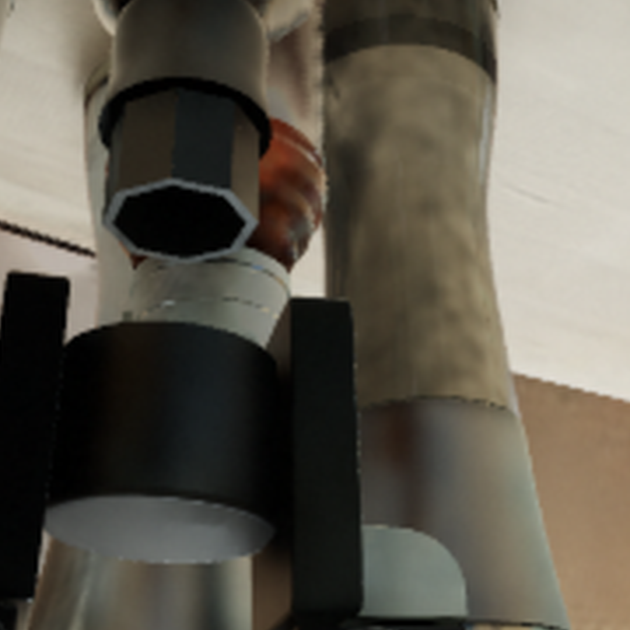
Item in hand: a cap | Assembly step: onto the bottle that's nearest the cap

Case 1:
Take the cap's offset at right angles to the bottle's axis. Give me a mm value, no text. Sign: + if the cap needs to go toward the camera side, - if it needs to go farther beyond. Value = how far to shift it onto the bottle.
-12.0
